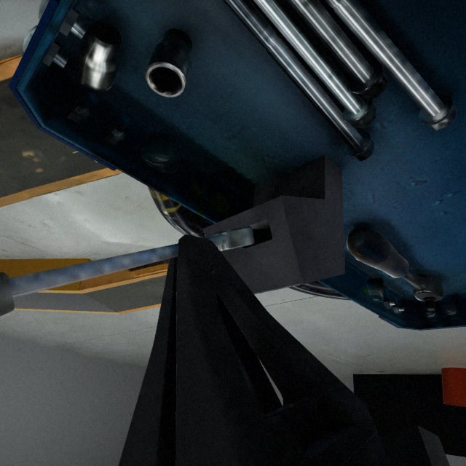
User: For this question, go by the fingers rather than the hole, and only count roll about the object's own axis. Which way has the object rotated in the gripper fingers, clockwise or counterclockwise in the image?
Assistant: Clockwise
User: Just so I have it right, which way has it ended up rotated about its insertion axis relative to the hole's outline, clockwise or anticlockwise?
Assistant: Clockwise
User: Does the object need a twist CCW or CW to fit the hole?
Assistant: It needs an 8° twist CCW.
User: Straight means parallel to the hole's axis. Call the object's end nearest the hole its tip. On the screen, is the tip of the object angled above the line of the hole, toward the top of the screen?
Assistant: Yes
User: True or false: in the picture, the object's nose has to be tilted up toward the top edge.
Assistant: False
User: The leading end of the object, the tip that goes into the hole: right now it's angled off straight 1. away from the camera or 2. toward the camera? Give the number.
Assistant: 1
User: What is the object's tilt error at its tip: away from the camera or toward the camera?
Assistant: The tip is off by 12° away from the camera.
